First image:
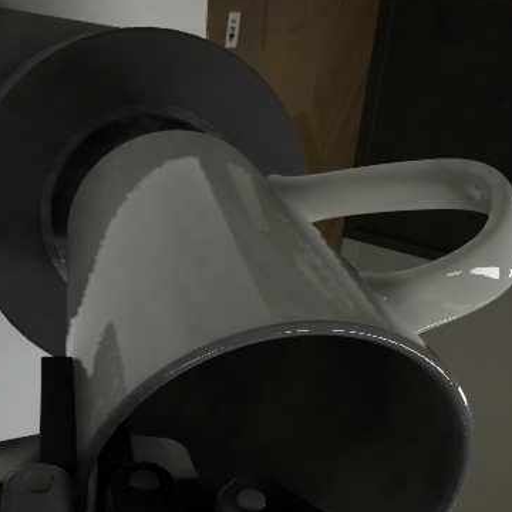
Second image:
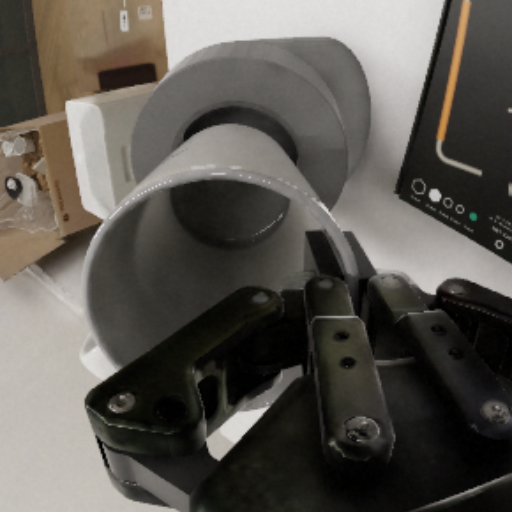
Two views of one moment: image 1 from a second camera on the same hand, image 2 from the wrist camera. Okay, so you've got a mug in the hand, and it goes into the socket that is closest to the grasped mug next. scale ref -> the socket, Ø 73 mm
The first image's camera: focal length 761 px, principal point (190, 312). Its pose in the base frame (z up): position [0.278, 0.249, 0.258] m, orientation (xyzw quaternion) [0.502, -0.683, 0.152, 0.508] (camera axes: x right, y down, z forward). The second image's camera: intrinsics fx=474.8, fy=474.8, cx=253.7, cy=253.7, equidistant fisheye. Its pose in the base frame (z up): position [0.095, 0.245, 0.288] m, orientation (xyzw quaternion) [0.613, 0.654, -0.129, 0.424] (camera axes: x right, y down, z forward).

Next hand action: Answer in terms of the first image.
Tilt the mug's rear end 6 degrees to the right and 13 degrees toward the top of the picture, pivoting on its leading end. Move the mug 0.7 mm to the left. Then slide it straight in.
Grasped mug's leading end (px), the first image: (171, 229)
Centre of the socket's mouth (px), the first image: (148, 213)
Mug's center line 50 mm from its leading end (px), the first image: (201, 304)
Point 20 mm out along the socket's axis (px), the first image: (163, 225)
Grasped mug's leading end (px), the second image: (230, 187)
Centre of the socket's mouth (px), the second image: (236, 164)
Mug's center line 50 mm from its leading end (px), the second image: (227, 219)
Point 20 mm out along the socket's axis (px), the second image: (233, 180)
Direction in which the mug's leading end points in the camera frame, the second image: [-0.02, -0.41, 0.91]
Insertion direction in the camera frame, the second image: [0.06, -0.61, 0.79]
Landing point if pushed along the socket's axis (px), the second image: (235, 164)
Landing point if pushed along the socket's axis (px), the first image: (150, 213)
